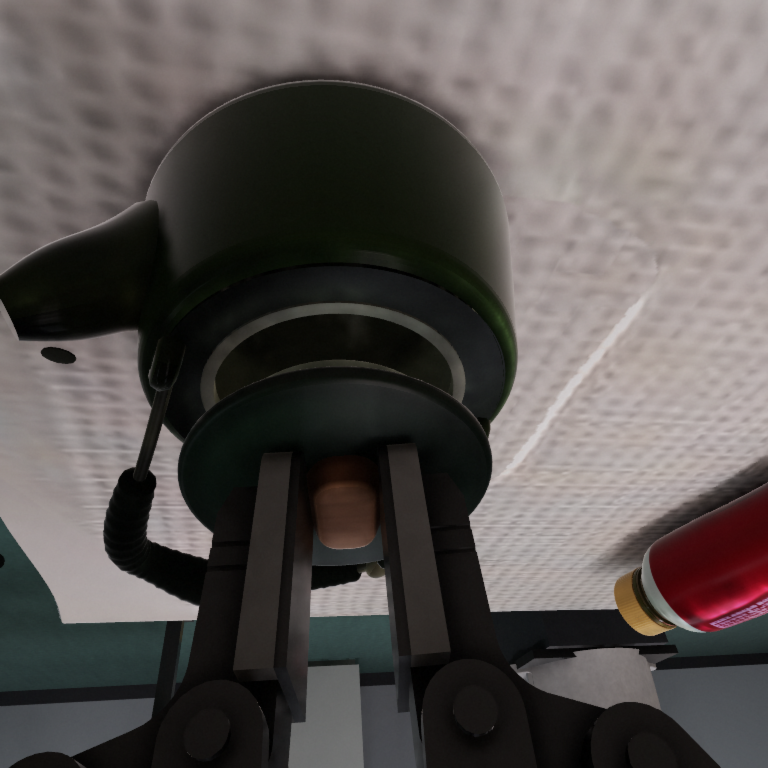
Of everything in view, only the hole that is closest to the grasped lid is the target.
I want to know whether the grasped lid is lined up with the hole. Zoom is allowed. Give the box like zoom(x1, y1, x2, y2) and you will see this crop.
zoom(80, 170, 550, 640)
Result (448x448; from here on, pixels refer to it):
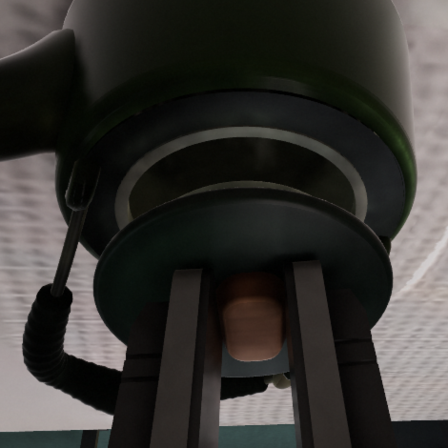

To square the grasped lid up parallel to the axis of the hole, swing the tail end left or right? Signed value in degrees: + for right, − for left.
1

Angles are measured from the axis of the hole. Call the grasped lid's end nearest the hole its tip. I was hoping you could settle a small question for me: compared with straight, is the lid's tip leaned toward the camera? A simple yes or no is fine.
No

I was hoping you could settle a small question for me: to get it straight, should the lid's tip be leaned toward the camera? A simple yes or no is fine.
Yes
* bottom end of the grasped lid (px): [246, 256]
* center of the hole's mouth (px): [244, 220]
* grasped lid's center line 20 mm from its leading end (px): [247, 333]
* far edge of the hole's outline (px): [246, 279]
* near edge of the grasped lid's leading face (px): [243, 177]
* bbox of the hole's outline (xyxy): [126, 137, 356, 279]
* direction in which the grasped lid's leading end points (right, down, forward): [-0.08, -0.69, 0.72]
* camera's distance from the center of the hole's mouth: 12.6 cm
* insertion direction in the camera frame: [-0.08, -0.77, 0.63]
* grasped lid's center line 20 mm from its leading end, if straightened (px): [248, 339]
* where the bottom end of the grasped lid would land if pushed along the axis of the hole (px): [244, 219]
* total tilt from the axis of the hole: 7 degrees
